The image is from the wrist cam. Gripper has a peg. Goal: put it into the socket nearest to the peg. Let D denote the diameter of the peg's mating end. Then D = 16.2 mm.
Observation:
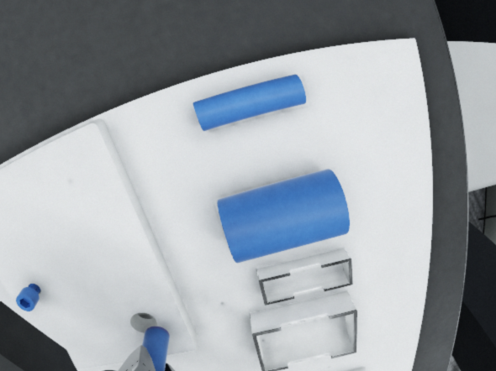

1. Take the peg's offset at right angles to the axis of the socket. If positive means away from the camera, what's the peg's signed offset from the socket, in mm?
+5.8 mm
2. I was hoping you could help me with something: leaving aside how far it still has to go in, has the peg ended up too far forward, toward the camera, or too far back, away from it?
back
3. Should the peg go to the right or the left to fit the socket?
It should go to the left.
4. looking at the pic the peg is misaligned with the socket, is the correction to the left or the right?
to the left
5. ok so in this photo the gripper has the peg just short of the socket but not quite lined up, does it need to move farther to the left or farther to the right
farther to the left
